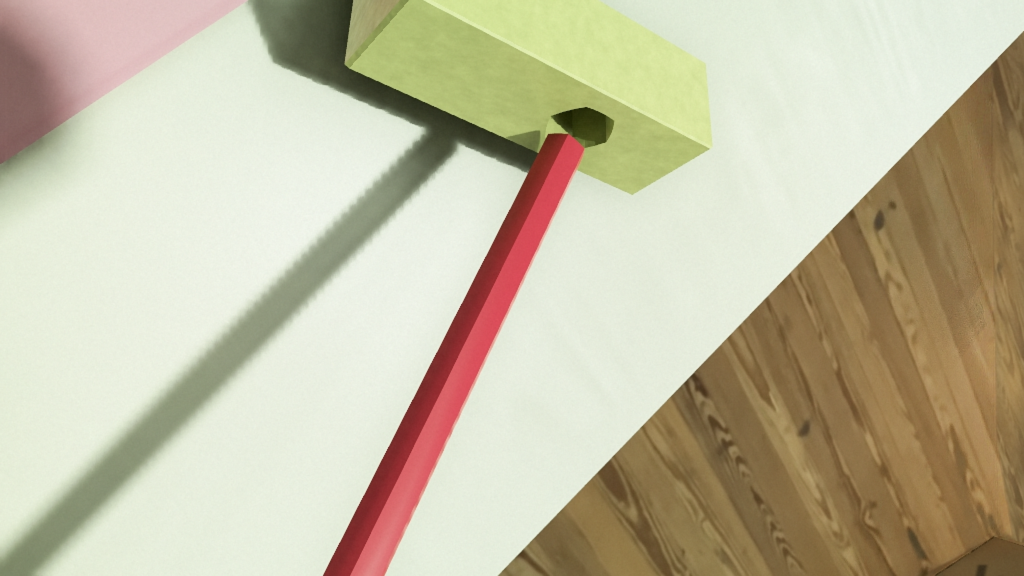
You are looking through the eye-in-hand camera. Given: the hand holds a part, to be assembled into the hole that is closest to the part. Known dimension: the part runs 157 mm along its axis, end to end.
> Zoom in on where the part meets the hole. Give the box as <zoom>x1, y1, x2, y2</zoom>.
<zoom>410, 70, 620, 280</zoom>
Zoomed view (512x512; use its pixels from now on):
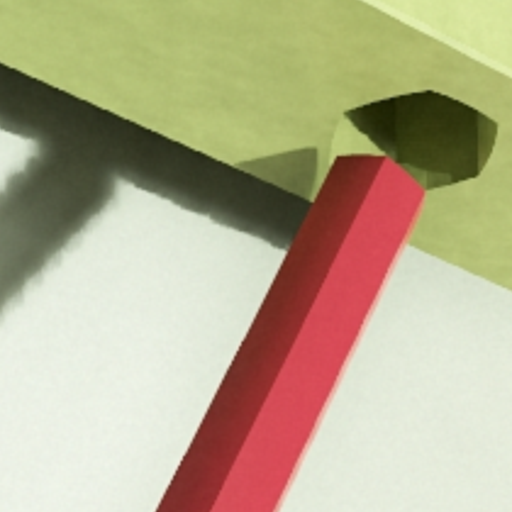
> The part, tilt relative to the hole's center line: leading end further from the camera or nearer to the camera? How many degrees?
Further, 7.7°
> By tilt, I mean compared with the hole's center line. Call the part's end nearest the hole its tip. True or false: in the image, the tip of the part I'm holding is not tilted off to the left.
True
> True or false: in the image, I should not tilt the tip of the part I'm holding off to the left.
False
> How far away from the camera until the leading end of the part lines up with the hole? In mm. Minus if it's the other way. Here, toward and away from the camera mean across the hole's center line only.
-2
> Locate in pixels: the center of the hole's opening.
(412, 144)
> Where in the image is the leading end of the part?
(376, 190)
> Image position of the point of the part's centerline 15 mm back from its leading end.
(306, 332)
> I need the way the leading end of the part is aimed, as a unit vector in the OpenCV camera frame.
[0.38, -0.79, 0.49]
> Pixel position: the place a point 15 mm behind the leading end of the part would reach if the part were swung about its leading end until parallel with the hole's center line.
(375, 357)
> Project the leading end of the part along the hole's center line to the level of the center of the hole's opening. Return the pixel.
(376, 157)
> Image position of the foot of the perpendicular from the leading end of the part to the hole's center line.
(413, 178)
